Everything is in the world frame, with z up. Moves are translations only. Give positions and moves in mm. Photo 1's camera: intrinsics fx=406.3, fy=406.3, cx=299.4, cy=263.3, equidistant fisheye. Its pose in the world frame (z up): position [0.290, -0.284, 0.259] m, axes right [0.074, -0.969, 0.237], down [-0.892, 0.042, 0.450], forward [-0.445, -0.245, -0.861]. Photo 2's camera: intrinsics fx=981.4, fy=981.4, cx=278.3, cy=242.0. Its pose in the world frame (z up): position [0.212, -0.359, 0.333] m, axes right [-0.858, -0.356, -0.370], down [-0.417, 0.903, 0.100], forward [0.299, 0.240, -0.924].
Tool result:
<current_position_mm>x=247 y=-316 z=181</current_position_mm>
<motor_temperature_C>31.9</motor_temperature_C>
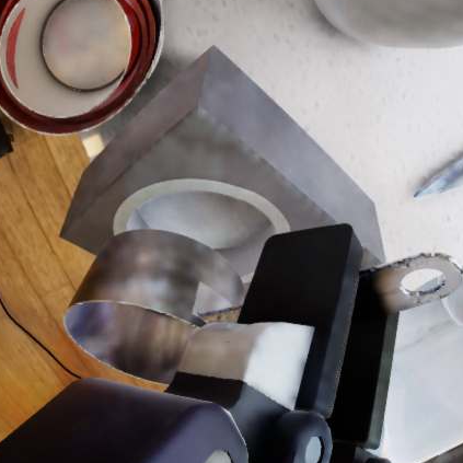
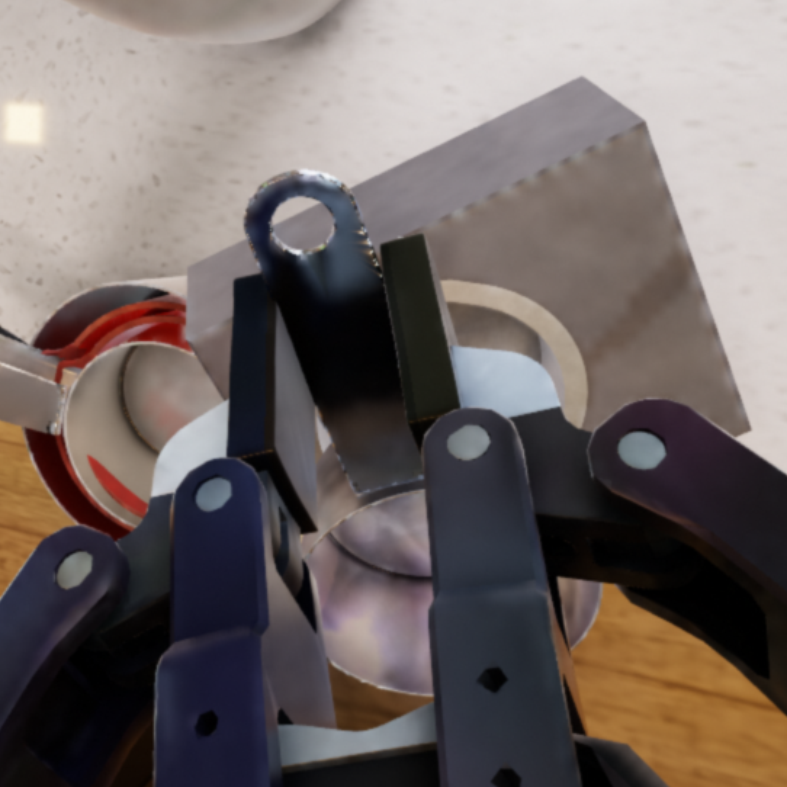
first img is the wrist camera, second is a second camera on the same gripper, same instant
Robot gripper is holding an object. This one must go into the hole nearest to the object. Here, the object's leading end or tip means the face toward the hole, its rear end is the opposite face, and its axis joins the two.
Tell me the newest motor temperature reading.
31.9 C
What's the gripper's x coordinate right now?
247 mm
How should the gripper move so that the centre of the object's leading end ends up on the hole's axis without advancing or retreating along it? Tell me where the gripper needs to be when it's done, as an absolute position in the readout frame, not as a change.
x=245 y=-325 z=181
